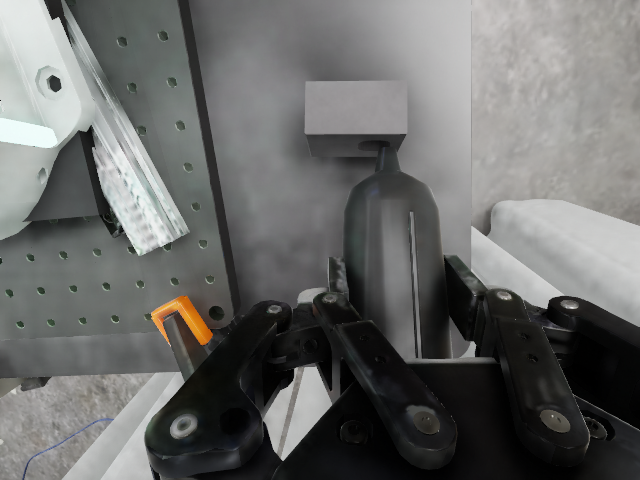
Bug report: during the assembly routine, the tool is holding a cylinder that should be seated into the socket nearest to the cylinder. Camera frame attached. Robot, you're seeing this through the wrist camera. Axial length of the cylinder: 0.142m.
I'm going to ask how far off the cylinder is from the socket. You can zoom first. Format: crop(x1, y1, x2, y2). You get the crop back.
crop(290, 90, 450, 250)
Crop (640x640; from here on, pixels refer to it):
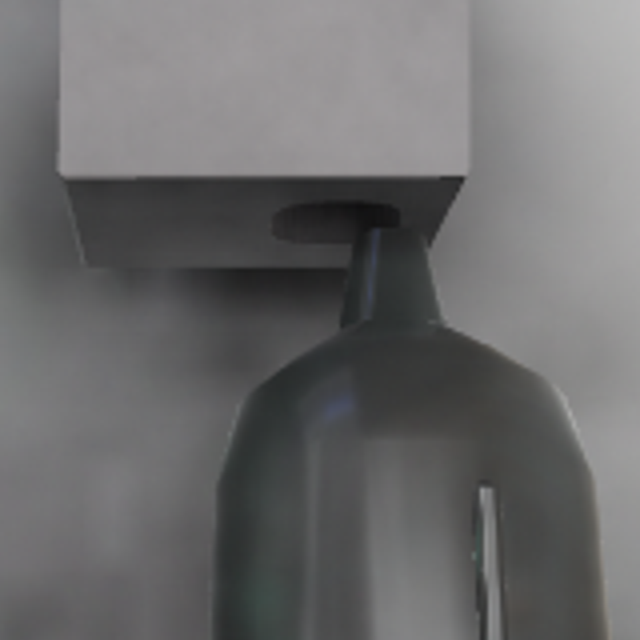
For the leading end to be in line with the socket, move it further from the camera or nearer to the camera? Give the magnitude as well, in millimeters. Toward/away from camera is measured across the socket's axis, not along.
2.0 mm further
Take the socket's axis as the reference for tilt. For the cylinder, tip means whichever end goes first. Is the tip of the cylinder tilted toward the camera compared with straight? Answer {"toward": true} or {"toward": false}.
{"toward": false}
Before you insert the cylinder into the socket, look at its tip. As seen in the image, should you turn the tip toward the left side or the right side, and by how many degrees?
The right side, 2 degrees
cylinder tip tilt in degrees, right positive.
-2
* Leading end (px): [387, 246]
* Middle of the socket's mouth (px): [336, 224]
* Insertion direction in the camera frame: [0.02, -1.00, 0.07]
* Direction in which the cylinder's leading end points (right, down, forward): [0.03, -0.96, 0.29]
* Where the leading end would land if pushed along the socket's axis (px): [387, 217]
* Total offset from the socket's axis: 7.0 mm
